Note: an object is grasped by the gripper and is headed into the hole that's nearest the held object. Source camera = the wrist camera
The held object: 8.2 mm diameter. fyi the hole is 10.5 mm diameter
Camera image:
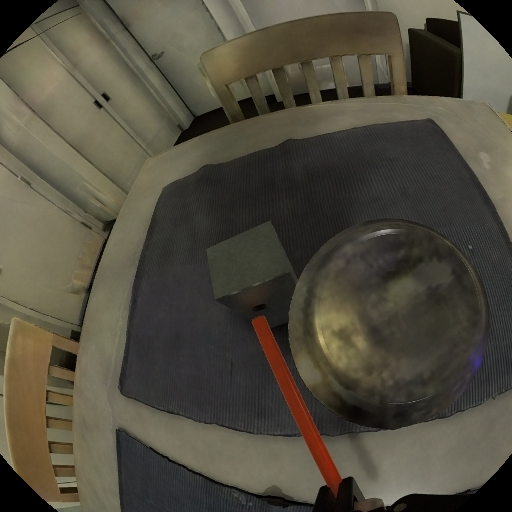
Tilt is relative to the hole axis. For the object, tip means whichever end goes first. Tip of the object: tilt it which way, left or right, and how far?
7° to the right
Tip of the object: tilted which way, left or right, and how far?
7° to the left
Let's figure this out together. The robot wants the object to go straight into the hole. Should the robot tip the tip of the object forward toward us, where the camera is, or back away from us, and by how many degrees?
Forward toward us, 4 degrees.
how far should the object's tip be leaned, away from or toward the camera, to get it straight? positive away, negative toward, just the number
-4°
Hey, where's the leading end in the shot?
(258, 319)
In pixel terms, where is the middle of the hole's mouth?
(259, 307)
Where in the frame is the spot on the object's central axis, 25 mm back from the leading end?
(275, 358)
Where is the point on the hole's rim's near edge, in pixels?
(258, 304)
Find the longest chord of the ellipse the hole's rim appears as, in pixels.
18
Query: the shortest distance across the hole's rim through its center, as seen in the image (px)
6
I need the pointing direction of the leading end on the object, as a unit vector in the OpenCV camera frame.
[-0.37, -0.74, 0.57]
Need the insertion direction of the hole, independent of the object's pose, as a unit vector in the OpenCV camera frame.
[-0.25, -0.81, 0.53]
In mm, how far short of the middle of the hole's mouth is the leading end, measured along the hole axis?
6.4 mm
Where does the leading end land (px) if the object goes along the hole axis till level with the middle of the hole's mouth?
(255, 309)
